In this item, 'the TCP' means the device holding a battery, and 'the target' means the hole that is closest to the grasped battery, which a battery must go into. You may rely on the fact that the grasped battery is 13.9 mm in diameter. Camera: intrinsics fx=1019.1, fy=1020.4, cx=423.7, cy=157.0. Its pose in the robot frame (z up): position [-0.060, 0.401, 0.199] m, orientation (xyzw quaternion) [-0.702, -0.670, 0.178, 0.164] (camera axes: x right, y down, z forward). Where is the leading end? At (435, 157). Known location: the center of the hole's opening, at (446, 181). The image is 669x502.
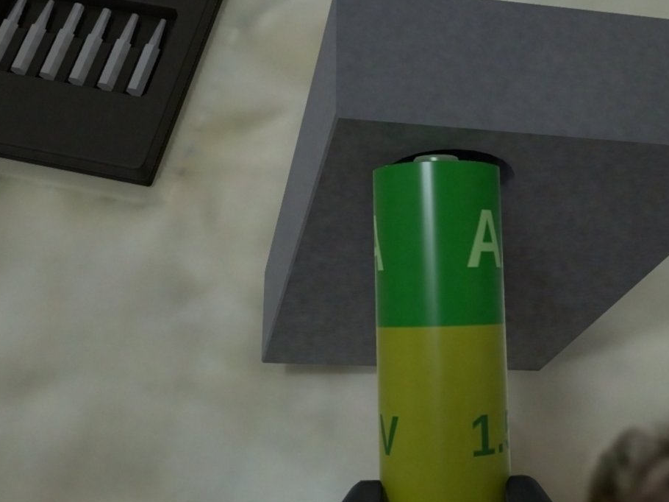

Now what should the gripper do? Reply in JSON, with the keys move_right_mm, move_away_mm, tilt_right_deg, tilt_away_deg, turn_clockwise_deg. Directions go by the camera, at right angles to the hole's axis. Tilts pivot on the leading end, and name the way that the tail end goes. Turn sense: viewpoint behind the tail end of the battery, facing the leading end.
{"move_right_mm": 1.1, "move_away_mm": 12.9, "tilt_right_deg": 1, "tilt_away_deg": -20, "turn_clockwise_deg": 0}
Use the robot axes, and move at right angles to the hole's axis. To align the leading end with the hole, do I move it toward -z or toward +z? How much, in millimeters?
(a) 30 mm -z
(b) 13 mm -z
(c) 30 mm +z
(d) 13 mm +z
b
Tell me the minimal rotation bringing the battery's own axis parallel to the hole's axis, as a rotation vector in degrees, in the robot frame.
[0, -20, 1]
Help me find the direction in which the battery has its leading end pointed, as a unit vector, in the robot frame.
[-0.94, 0.02, 0.34]
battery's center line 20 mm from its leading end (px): (441, 340)
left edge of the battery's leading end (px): (372, 159)
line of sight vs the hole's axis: 63°
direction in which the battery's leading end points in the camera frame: [-0.03, -0.99, 0.14]
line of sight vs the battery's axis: 82°
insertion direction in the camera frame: [-0.04, -0.88, 0.47]
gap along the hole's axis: 3 mm
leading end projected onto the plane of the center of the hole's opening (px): (434, 131)
